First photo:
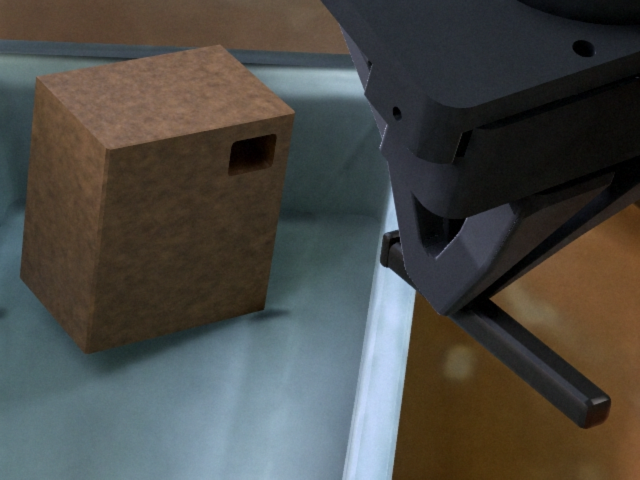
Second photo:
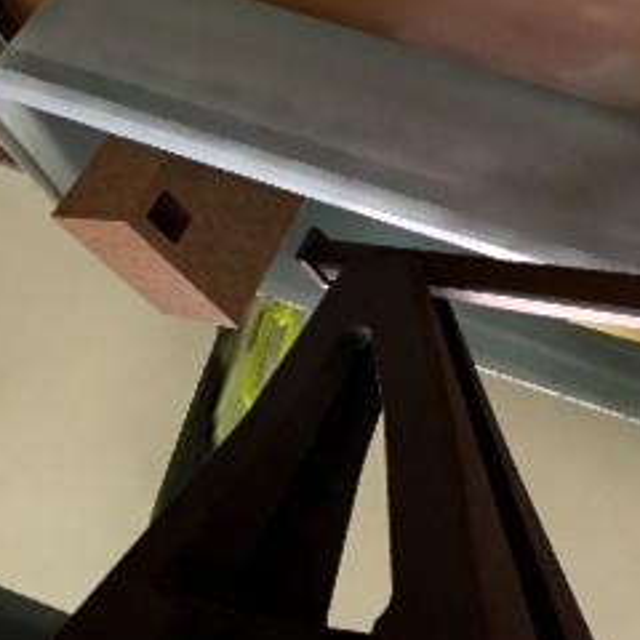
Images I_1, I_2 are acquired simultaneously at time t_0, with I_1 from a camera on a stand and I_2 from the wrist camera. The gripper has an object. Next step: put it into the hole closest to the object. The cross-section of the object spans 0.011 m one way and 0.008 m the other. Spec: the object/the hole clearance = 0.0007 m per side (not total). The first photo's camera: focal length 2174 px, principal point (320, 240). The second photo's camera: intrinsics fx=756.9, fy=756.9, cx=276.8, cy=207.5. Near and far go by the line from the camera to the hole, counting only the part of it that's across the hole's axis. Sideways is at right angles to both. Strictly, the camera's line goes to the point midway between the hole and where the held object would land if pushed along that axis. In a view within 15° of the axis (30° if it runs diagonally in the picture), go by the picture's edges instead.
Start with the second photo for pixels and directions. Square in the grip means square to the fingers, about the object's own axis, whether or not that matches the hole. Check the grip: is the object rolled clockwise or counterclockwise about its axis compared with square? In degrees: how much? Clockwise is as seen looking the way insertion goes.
Clockwise, 6°
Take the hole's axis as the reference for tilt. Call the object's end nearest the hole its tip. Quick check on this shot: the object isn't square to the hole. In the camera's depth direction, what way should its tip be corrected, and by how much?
Toward the camera, 2°
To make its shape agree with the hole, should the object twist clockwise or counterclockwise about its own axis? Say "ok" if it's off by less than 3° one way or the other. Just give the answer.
ok
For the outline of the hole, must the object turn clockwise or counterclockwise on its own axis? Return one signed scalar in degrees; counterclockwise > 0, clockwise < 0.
-1
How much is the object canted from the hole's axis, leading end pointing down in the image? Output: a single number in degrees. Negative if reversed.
-2
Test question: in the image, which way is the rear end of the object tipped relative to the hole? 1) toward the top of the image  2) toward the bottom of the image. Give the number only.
2
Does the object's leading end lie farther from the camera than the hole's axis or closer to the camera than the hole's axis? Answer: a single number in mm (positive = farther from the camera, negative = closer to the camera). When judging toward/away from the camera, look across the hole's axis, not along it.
-6.9
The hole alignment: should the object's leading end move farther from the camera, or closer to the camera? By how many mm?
Farther, 6.9 mm
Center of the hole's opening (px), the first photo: (252, 154)
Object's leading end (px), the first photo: (400, 242)
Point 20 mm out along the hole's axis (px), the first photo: (298, 198)
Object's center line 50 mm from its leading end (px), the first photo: (547, 362)
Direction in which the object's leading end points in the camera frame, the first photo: [-0.56, -0.48, 0.68]
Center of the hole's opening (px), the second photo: (170, 217)
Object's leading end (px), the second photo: (314, 256)
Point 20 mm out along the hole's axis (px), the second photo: (223, 220)
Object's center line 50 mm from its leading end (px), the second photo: (556, 290)
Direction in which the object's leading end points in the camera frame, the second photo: [-0.70, -0.06, 0.71]
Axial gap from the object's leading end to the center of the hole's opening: 54.8 mm
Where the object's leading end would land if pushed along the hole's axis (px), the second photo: (146, 241)
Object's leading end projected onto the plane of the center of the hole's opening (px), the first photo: (265, 119)
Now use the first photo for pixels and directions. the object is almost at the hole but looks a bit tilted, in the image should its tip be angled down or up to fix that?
its tip should be angled up.
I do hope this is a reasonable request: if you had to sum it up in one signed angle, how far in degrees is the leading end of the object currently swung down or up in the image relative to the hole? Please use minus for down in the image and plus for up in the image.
-2°
